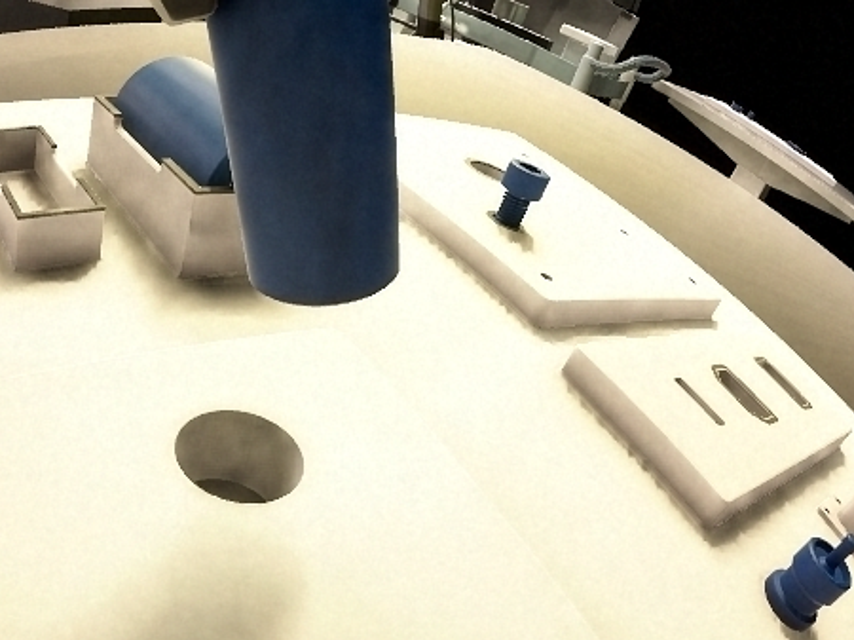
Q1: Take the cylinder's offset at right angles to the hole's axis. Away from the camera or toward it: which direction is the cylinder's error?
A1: Away from the camera.
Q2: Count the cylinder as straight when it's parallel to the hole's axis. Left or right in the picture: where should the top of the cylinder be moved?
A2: Right
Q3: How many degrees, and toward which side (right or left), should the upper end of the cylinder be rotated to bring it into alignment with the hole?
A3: 19° to the right
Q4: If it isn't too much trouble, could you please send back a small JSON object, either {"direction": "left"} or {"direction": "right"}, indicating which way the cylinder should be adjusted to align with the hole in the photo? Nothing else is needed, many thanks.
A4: {"direction": "left"}
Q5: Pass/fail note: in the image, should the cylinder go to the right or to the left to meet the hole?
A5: To the left
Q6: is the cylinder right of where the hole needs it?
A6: yes
